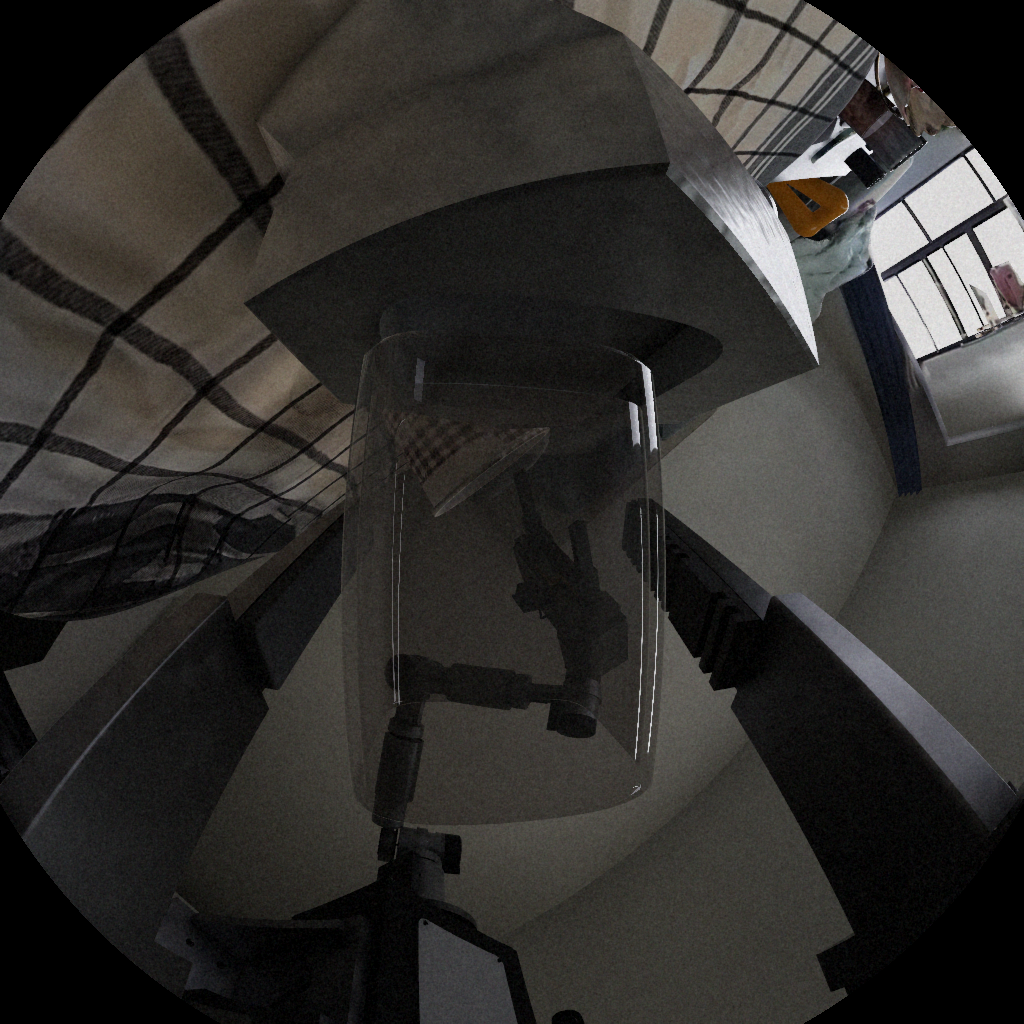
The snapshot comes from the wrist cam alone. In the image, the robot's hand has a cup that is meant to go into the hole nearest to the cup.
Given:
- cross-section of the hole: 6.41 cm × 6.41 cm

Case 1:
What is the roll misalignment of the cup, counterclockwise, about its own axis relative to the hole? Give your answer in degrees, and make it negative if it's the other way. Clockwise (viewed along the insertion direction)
-1.1
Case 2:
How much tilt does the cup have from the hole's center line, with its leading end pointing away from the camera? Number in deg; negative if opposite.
+3.6
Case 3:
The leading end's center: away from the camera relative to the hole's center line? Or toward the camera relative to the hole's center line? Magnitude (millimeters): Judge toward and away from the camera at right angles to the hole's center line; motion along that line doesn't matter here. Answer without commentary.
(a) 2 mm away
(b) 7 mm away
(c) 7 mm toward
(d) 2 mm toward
b
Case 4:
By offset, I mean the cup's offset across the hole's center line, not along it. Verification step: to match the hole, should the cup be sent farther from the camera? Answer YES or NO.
NO
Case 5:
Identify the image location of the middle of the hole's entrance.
[539, 373]
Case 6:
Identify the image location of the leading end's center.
[500, 390]
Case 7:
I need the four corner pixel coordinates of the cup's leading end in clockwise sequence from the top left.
[355, 326], [669, 353], [578, 429], [394, 420]
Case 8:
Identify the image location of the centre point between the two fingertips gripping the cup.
[499, 523]
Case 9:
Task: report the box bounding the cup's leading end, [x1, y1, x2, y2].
[355, 326, 669, 429]
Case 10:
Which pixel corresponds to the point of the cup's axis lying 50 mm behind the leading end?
[496, 608]
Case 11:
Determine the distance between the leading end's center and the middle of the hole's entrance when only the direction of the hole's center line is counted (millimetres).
2 mm
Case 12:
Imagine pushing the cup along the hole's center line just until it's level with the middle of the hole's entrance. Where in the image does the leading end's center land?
[500, 382]
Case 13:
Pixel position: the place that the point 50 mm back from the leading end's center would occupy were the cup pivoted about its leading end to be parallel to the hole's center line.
[493, 605]
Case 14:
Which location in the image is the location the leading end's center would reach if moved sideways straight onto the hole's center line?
[539, 381]
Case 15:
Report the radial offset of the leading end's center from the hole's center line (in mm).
11 mm
